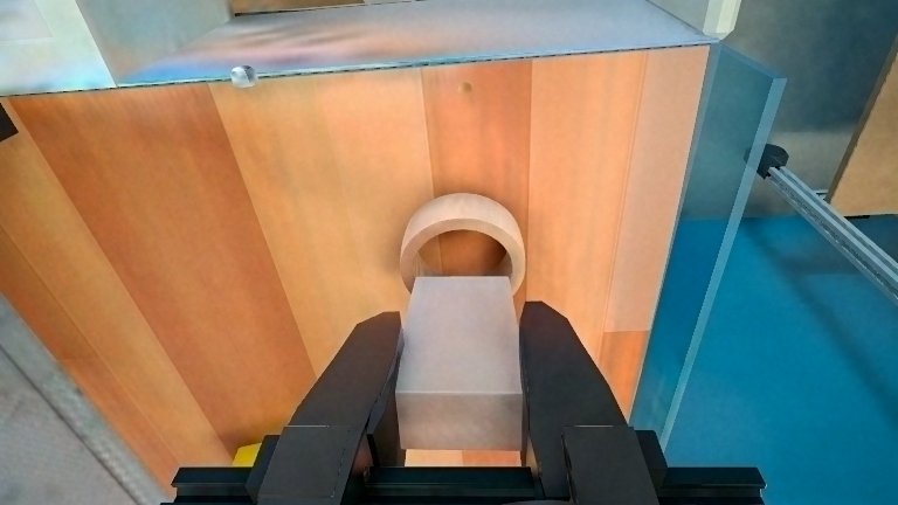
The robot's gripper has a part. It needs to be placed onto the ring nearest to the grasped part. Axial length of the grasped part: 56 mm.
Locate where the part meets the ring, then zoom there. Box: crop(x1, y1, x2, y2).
crop(270, 95, 680, 505)
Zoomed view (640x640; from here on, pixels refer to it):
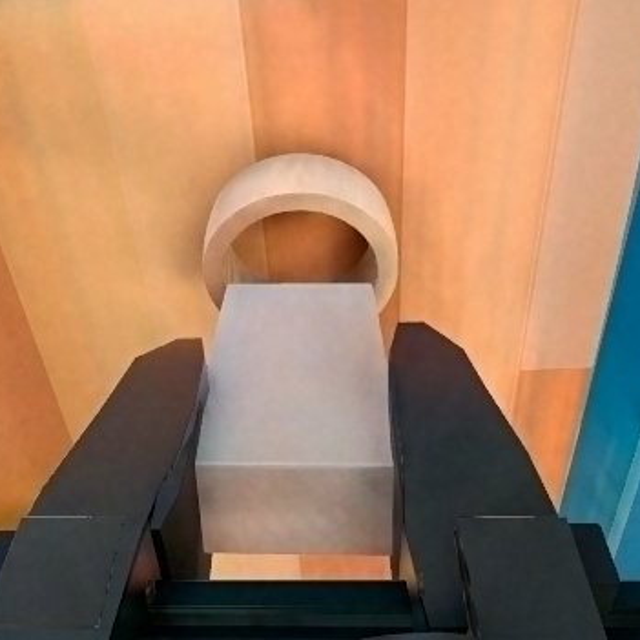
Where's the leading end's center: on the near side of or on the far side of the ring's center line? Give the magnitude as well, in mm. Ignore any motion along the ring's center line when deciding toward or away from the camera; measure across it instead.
10.6 mm to the far side
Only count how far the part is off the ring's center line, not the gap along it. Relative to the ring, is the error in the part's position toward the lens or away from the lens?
Away from the lens
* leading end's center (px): [300, 350]
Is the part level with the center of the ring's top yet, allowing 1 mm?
no
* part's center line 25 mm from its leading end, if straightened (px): [300, 451]
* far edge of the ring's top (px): [300, 346]
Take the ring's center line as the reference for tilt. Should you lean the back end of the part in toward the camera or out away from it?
away
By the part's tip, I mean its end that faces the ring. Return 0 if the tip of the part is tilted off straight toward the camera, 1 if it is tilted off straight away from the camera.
1
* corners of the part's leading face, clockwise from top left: [227, 282], [372, 282], [369, 413], [233, 412]
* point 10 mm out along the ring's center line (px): [300, 307]
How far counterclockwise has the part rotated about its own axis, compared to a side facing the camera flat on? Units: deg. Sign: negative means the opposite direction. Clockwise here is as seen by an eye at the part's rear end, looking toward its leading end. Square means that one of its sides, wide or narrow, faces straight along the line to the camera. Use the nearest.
2
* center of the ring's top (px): [300, 275]
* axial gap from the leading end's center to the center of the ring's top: 10.8 mm
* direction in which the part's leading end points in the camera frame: [0.04, -0.36, 0.93]
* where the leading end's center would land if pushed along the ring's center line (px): [300, 314]
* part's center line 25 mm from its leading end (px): [298, 421]
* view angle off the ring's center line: 39°
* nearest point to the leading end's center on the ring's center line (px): [300, 310]
